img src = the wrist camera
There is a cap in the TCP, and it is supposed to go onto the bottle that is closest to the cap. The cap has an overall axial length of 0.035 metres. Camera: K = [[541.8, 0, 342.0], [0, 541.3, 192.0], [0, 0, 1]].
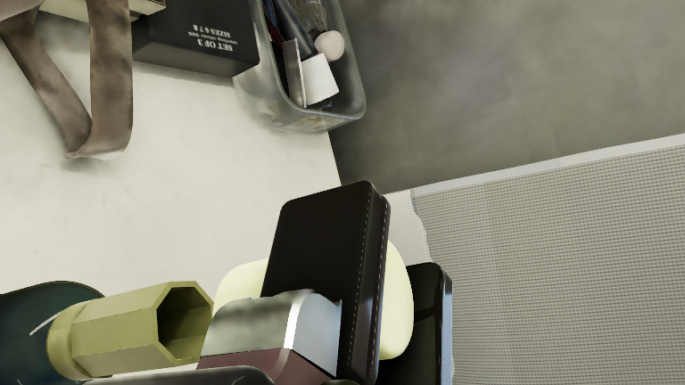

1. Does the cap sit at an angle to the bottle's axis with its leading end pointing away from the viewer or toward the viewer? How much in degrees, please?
Toward, 3°
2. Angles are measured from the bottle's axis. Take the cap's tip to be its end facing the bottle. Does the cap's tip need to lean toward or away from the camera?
It needs to lean away from the camera.
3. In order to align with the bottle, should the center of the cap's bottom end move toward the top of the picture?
Yes
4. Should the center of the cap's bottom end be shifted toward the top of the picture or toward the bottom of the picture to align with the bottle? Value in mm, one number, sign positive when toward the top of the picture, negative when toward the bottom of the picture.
1.8
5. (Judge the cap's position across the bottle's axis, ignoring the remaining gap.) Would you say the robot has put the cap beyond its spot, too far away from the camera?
Yes
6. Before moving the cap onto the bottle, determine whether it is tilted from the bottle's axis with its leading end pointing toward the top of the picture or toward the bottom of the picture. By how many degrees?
Down, 1°
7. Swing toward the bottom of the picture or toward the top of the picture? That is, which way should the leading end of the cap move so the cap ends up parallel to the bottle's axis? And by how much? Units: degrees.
Up, 1°
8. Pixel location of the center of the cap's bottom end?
x=249, y=319
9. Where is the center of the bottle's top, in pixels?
x=186, y=322
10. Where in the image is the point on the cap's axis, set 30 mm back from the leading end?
x=367, y=297
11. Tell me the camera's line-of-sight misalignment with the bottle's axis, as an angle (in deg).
42°
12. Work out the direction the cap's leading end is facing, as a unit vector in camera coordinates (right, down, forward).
[-0.86, 0.25, 0.45]
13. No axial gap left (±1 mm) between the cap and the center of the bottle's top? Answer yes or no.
No
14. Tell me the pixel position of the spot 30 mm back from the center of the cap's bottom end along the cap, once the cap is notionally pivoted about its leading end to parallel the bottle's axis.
x=363, y=299
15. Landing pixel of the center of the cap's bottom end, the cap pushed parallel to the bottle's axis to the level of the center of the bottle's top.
x=194, y=328
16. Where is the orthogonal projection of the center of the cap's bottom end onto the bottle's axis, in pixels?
x=241, y=312
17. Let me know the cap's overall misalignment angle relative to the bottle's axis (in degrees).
3°
